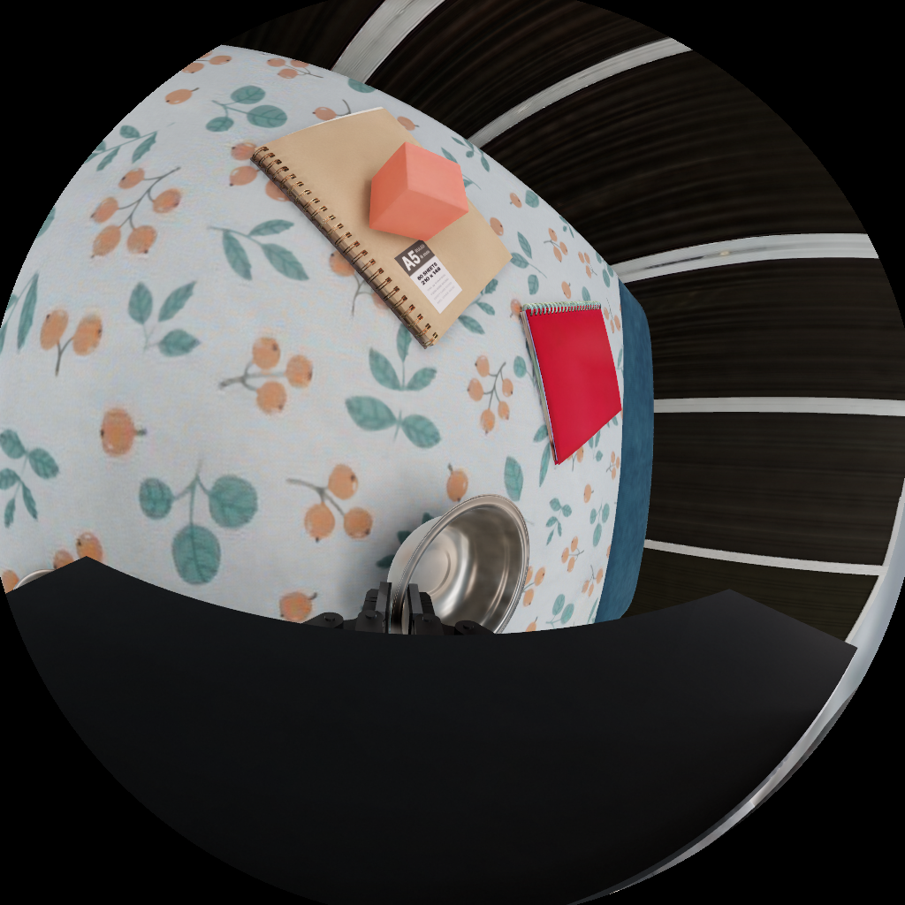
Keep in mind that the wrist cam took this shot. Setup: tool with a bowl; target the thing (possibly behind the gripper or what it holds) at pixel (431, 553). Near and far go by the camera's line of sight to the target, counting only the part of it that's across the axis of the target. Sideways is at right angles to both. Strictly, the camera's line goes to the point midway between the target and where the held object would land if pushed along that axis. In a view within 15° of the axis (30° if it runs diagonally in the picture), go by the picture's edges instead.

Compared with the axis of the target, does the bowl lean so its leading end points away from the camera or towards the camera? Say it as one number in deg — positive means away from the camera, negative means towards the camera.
-6
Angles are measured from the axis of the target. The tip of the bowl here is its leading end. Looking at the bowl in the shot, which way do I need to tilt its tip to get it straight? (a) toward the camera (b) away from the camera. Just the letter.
b
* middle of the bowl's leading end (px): (428, 570)
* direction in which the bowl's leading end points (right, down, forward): [-0.71, -0.08, 0.70]
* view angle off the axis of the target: 41°
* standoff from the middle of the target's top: 6 mm
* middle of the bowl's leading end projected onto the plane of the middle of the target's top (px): (423, 568)
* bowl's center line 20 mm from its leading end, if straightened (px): (445, 579)
